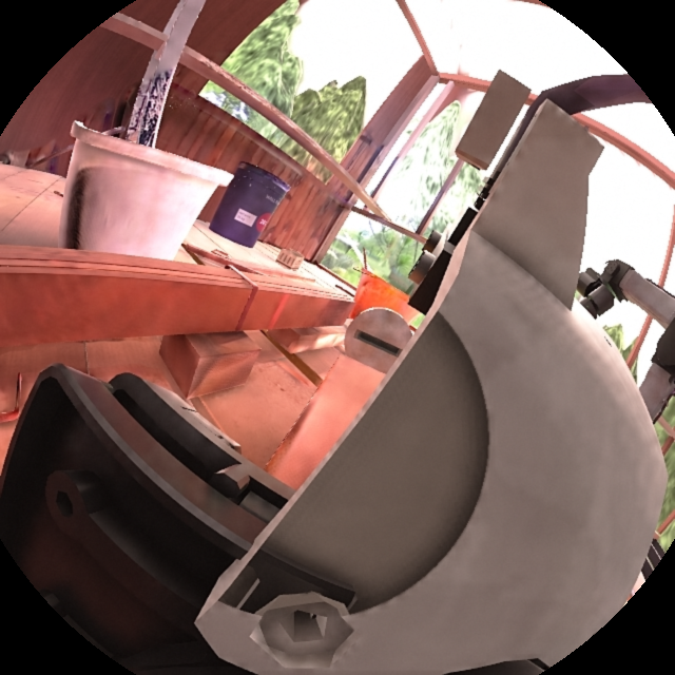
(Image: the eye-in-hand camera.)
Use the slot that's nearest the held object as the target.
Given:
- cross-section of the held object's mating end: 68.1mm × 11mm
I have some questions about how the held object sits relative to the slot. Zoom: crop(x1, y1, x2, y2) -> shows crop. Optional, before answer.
crop(310, 290, 440, 420)
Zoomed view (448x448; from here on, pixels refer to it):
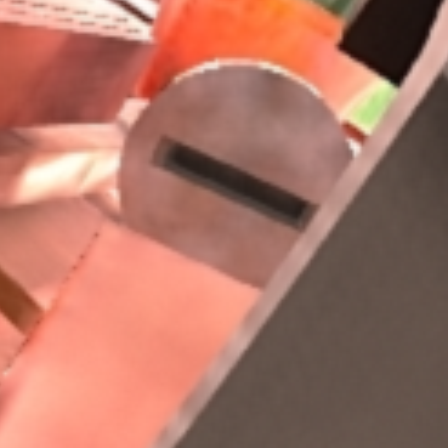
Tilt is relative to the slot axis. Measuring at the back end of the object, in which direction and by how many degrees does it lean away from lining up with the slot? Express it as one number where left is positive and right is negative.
+2.6°
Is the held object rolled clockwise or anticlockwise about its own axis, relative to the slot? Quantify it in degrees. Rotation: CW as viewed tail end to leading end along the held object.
0.6 degrees clockwise
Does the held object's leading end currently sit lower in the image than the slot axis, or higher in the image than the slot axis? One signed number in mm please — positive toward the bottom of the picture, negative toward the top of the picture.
-10.3
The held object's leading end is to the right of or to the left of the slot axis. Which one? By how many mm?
4.5 mm left
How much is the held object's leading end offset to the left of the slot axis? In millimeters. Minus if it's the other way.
4.5
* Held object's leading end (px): x=210, y=286
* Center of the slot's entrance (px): x=236, y=185
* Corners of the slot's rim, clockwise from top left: x=172, y=141, x=312, y=205, x=300, y=229, x=161, y=166
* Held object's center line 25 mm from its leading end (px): x=200, y=324
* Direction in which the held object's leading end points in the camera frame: [0.21, -0.26, 0.94]
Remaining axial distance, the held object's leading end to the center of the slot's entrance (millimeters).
Unclear when looking along the axis: probably 133 to 177 mm. A look from the side would settle it.
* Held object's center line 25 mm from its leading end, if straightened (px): x=205, y=319
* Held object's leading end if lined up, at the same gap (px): x=225, y=322
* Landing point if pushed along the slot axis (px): x=227, y=163
